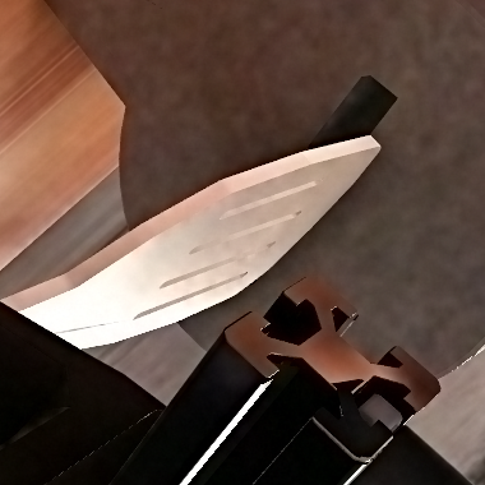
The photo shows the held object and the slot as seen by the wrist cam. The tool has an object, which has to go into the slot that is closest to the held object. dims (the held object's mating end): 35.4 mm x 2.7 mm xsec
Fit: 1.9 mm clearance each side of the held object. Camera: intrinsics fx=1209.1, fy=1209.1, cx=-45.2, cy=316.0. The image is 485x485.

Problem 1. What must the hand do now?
Twist the object 5° counterclockwise, as seen from its rear end. Move the object 4.8 mm toward the top of the picture. Then push it straight in.
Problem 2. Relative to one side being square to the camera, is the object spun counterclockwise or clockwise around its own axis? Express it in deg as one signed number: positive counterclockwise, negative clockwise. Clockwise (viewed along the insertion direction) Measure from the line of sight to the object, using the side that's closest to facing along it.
26
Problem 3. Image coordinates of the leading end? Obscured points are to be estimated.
(315,213)
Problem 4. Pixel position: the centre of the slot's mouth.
(304,184)
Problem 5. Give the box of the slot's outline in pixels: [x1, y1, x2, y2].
[223, 70, 398, 286]
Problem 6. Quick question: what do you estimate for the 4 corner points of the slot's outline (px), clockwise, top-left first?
(364,70), (398,98), (251,286), (223,260)
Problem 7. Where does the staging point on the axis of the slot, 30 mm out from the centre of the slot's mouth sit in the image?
(200,221)
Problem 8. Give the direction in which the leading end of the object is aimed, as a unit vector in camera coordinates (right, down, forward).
[0.70, -0.22, 0.68]
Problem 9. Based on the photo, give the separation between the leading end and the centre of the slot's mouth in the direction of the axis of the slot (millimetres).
0.5 mm
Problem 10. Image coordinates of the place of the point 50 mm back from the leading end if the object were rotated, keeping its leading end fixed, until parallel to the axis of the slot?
(128,287)
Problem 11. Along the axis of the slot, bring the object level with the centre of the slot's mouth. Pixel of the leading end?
(317,213)
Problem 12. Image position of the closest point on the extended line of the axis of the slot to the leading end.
(303,185)
